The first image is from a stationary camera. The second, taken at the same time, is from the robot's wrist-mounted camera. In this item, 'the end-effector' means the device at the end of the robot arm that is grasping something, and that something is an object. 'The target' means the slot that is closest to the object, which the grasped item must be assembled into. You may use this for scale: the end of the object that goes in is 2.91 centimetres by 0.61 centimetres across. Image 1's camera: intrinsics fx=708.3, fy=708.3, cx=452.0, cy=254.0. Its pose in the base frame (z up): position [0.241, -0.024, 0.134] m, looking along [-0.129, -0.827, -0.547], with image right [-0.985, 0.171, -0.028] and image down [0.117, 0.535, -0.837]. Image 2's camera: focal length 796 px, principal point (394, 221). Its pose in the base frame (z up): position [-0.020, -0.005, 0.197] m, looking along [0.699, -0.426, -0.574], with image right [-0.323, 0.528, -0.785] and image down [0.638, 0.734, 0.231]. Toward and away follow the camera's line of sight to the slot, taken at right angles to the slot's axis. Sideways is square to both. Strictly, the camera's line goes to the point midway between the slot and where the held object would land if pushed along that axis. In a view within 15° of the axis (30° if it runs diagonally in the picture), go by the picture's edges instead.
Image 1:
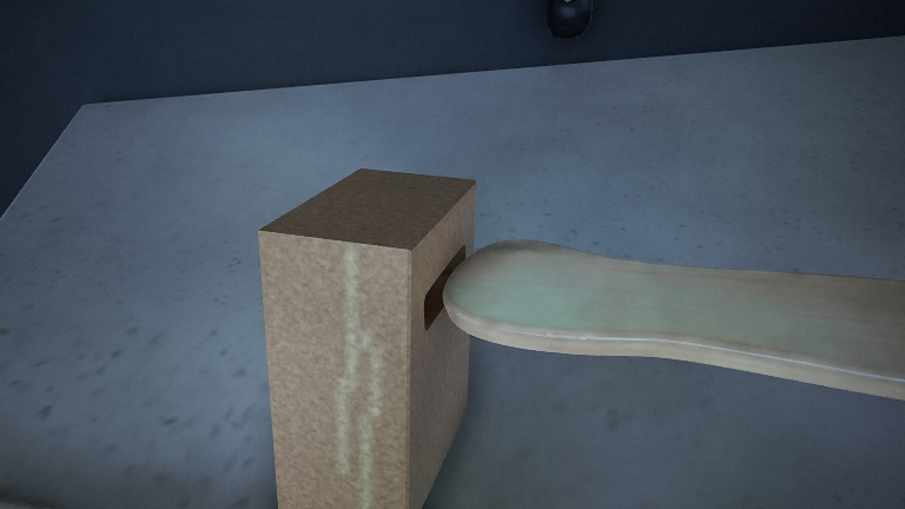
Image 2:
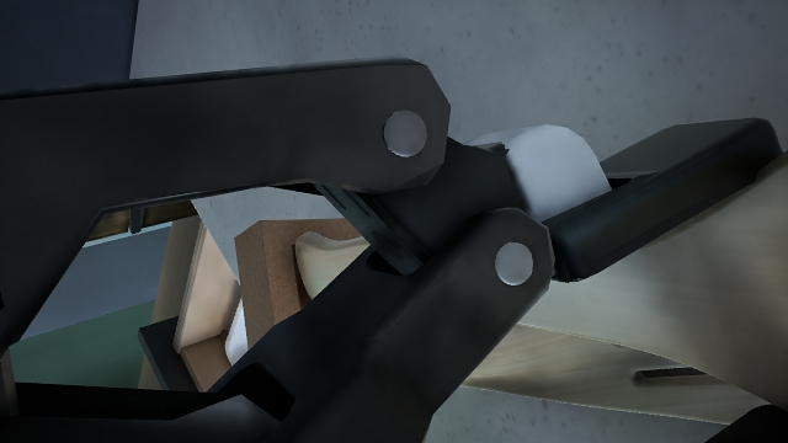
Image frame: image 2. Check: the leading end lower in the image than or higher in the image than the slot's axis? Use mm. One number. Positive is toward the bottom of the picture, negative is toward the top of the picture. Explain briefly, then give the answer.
Leading end at (305, 268), slot at (305, 276)
Gap along the axis ≈ 1.0 mm
Pushed straight in, it lands at (304, 269)
Its miss has a component of 6.9 px toward the top of the picture
Scale that way ≈ 2.54 px/mm
Offset = 6.9 / 2.54 = 2.7 mm
Final answer: -2.7

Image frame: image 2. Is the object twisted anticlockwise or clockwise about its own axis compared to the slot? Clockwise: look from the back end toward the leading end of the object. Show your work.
Across its leading end, its midline runs from (299, 250) to (310, 287)
Matched to the slot, that would run from (304, 249) to (306, 288)
So it's rolled about 15° anticlockwise
Final answer: Anticlockwise

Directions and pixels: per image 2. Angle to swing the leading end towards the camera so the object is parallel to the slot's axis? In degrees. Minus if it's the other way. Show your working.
Leading end at (305, 268)
50 mm back along its center line: (352, 273)
If it were straight, that would be at (367, 237)
The difference has a component of 26.0 px nearer to the camera
At about 2.49 px/mm, that's 26.0 / 2.49 = 10.4 mm
Its back end leans asin(10.4 / 50) = 12° that way, so its leading end points further from the camera
Final answer: 12

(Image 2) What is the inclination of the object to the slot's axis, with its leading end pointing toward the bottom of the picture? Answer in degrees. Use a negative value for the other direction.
-10
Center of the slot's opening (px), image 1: (447, 283)
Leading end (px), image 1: (455, 279)
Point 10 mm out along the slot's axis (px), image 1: (494, 290)
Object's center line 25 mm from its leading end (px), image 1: (569, 290)
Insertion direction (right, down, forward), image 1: [-0.96, -0.12, 0.24]
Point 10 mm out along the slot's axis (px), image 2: (316, 271)
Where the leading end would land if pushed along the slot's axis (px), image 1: (450, 278)

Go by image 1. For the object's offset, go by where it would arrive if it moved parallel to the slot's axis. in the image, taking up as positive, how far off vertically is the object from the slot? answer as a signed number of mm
+1.2 mm

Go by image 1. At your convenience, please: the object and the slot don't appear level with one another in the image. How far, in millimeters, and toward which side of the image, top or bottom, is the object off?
Toward the top, 1.2 mm
